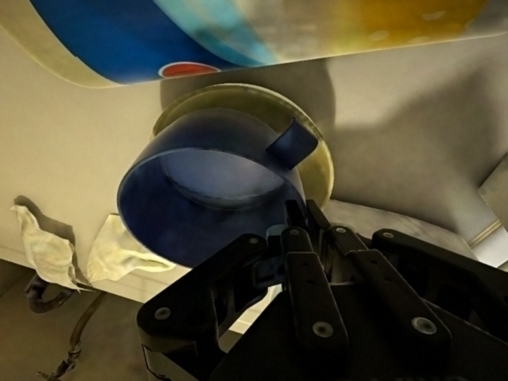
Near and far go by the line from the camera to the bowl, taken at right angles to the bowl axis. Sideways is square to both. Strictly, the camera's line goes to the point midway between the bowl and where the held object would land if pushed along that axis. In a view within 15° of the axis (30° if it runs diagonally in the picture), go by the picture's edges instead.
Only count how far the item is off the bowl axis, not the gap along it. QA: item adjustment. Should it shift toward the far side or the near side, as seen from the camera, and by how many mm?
Far side, 13.7 mm
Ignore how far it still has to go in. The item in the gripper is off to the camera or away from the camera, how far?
To the camera, 13.7 mm.
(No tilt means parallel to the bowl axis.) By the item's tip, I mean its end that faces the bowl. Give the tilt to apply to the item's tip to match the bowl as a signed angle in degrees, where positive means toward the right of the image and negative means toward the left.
+8°
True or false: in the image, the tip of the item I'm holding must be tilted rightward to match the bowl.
True
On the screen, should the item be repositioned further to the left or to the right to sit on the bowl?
It should be repositioned further to the right.
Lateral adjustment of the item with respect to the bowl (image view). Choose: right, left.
Right
